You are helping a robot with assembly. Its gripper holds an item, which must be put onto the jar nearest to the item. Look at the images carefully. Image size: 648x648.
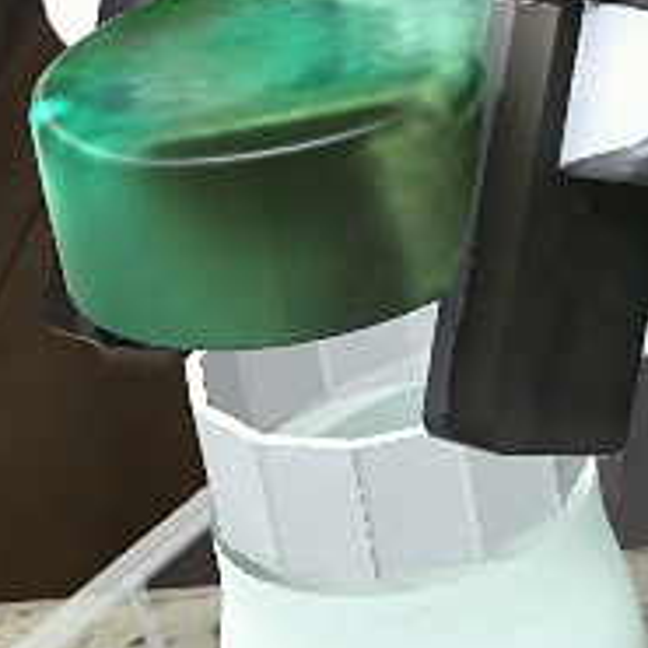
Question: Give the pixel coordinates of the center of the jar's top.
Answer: (377, 344)
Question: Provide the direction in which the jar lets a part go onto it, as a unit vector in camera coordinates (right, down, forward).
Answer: [0.13, 0.90, 0.42]
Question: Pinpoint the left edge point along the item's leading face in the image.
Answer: (62, 277)
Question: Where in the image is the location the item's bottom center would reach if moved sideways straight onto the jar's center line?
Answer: (348, 188)
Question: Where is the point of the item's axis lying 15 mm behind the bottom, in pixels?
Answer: (272, 74)
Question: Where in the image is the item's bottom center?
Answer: (303, 231)
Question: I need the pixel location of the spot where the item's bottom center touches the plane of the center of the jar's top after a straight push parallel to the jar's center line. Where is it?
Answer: (334, 391)
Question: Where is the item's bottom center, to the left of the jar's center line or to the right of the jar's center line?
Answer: Left
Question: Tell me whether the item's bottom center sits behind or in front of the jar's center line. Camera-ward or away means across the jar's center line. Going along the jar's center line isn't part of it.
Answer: In front
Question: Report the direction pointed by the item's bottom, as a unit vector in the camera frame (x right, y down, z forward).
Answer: [0.13, 0.90, 0.42]
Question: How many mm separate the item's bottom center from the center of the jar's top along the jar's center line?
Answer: 16.2 mm
